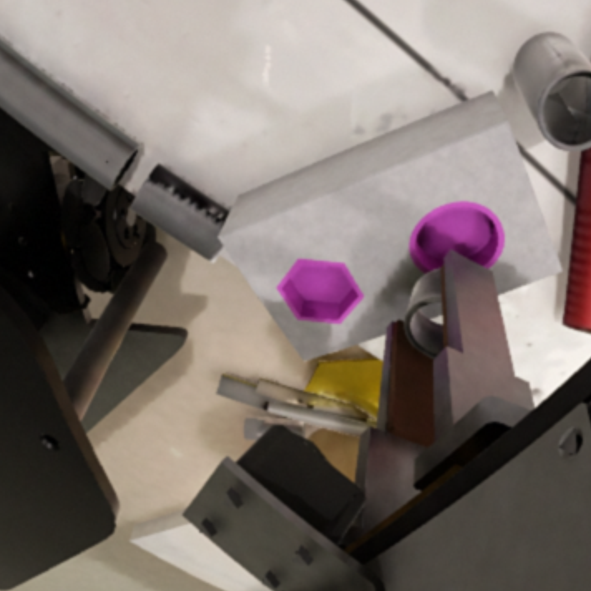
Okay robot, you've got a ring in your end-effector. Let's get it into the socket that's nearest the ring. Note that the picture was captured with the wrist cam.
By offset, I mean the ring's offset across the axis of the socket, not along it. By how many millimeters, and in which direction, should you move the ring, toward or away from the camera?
14.0 mm toward the camera

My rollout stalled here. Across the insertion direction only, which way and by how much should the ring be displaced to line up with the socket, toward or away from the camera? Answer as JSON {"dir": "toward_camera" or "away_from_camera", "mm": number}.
{"dir": "toward_camera", "mm": 14.0}

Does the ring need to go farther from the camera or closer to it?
Closer to the camera, by 14.0 mm.

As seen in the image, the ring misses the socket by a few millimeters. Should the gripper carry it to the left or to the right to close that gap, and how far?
To the right, 5.1 mm

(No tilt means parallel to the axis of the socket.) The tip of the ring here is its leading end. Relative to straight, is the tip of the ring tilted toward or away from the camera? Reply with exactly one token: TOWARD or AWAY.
AWAY

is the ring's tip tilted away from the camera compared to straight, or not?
yes

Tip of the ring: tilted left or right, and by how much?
Right by 11.6°
